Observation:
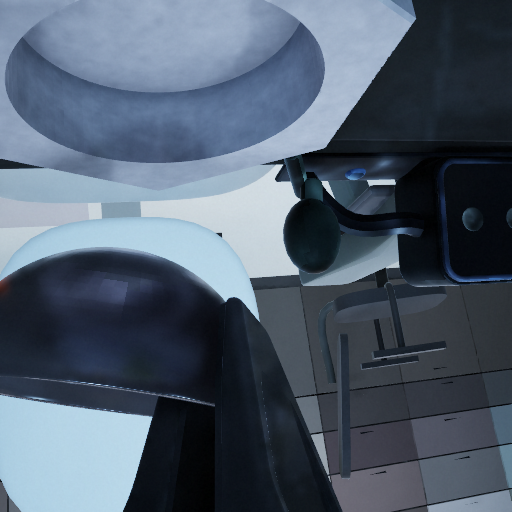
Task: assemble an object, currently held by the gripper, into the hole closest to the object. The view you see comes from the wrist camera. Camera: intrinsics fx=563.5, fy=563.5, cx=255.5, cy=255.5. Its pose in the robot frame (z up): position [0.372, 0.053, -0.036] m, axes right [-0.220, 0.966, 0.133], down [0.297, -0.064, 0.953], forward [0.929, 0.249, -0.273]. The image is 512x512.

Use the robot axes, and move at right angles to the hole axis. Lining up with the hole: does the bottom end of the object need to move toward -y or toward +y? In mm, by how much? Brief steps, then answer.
Move to the right ≈ 8.8 mm, along [-0.08, 1.00, 0.00]
Move further from the camera ≈ -22.4 mm, along [1.00, 0.08, 0.00]
y: 8.8 × 1.0 + -22.4 × 0.08 = 7.0 mm
Final answer: +y, 7.0 mm
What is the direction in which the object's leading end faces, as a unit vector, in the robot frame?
[0.02, 0.25, -0.97]
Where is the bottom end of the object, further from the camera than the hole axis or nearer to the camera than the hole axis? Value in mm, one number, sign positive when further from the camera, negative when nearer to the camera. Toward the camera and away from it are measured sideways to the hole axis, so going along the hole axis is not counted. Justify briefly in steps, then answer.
Leading end at (134, 255), hole at (172, 95)
Gap along the axis ≈ 18.9 mm
Pushed straight in, it lands at (126, 162)
Its miss has a component of 63.8 px further from the camera
Scale that way ≈ 2.85 px/mm
Offset = 63.8 / 2.85 = 22.4 mm
Final answer: +22.4
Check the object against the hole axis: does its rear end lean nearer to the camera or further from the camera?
nearer
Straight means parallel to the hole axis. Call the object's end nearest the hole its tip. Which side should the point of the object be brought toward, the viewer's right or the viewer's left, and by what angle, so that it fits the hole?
The viewer's left, 14°
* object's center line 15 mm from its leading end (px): (118, 335)
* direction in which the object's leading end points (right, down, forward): [0.11, -0.93, 0.35]
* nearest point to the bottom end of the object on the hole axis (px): (184, 206)
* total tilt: 15°
